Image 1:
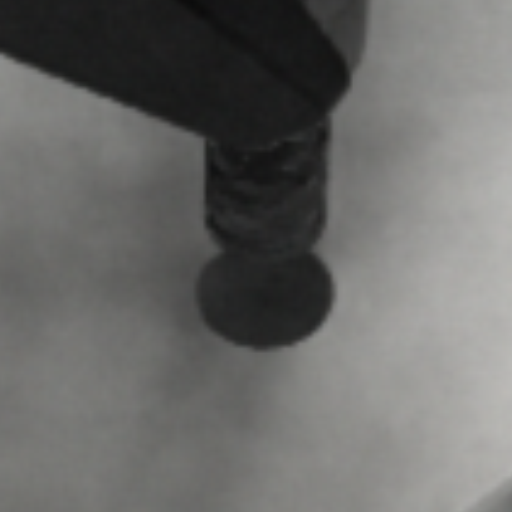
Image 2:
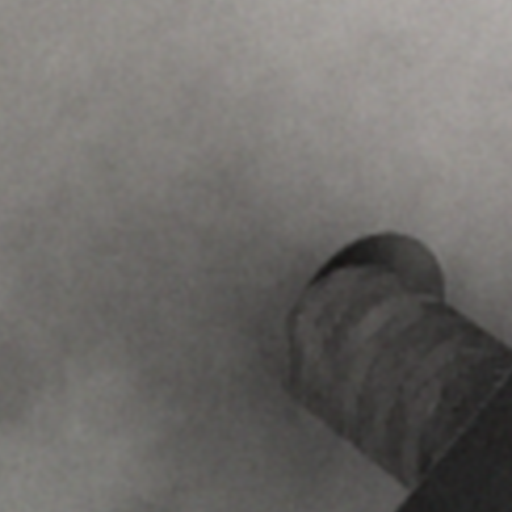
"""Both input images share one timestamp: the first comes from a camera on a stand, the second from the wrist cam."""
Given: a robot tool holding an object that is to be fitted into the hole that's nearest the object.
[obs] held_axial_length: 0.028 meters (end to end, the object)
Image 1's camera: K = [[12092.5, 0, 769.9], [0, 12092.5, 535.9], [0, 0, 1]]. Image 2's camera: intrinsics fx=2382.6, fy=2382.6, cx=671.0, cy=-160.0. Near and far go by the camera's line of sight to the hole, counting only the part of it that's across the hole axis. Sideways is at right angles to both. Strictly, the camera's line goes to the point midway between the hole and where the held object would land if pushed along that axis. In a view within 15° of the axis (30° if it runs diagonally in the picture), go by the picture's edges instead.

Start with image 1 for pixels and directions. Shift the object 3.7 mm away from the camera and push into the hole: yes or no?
No. That move goes the wrong way. Shift the object 3.7 mm toward the camera. Then guide it straight in.
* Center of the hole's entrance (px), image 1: (265, 292)
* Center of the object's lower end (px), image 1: (265, 217)
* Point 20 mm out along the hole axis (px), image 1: (257, 107)
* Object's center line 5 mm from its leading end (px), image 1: (266, 173)
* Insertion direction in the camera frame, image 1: [-0.01, 0.59, 0.81]
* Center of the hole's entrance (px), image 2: (371, 314)
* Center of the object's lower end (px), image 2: (345, 334)
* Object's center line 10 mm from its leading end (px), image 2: (456, 415)
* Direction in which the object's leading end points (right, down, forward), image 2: [-0.63, -0.23, 0.74]
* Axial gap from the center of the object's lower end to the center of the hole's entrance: 3.3 mm
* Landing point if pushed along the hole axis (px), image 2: (314, 307)
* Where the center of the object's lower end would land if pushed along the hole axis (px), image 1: (267, 248)
